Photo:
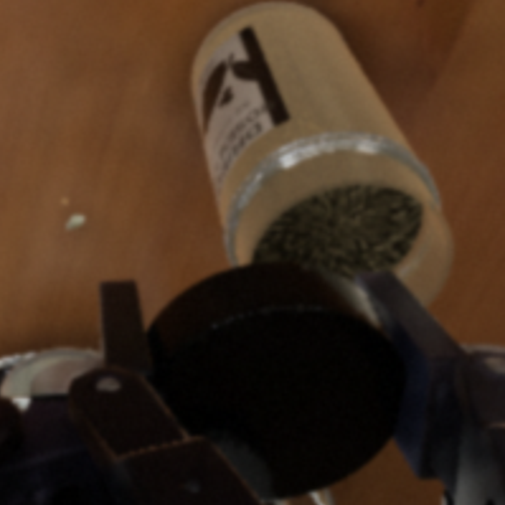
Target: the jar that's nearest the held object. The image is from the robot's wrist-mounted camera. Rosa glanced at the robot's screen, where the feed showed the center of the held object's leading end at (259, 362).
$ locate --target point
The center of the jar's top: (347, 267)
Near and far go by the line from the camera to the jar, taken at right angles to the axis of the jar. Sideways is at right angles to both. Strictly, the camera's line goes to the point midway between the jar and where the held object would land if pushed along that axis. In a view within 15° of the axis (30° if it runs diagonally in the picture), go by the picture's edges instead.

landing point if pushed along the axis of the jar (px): (245, 301)
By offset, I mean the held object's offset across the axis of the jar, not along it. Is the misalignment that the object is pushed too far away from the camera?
Yes
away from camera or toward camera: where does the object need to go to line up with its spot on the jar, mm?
toward camera, 1.1 mm
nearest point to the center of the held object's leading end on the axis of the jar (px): (372, 328)
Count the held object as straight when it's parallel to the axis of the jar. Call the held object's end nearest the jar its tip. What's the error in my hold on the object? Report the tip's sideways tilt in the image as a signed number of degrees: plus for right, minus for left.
-3°
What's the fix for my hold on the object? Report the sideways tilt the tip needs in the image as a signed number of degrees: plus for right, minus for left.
3°
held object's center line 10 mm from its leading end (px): (272, 403)
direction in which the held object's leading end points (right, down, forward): [-0.05, -0.51, 0.86]
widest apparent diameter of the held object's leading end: 253 px
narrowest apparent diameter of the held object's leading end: 185 px
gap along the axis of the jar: 17.3 mm
